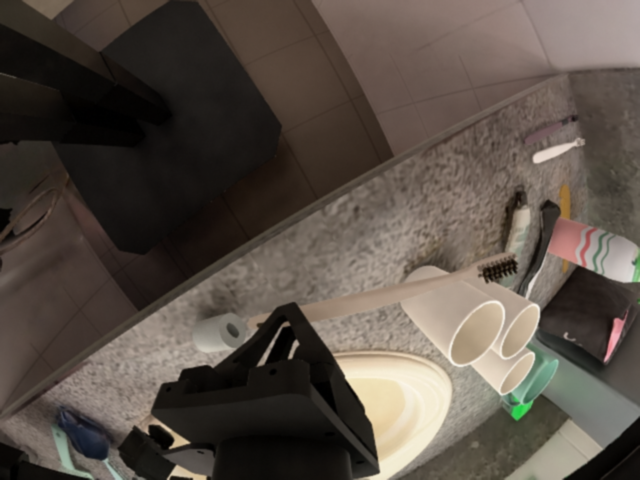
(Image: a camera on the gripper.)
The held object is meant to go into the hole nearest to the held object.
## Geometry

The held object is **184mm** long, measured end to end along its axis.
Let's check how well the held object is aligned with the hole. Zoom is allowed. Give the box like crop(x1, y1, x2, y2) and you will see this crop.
crop(180, 280, 280, 380)
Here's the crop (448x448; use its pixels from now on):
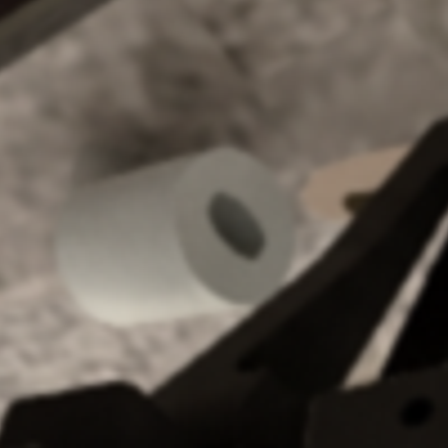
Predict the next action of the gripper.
Tilt the held object's back end 4 deg toward the top of the picture and 10 deg toward the viewer, pivoting on its leading end. Shift the held object 1.6 mm toward the bottom of the picture. Then push it straight in.
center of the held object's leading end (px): (309, 199)
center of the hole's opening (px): (237, 226)
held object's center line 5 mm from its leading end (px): (334, 194)
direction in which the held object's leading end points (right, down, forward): [-0.92, 0.28, 0.28]
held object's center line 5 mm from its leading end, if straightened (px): (331, 193)
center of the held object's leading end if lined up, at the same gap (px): (313, 208)
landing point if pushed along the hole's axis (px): (233, 217)
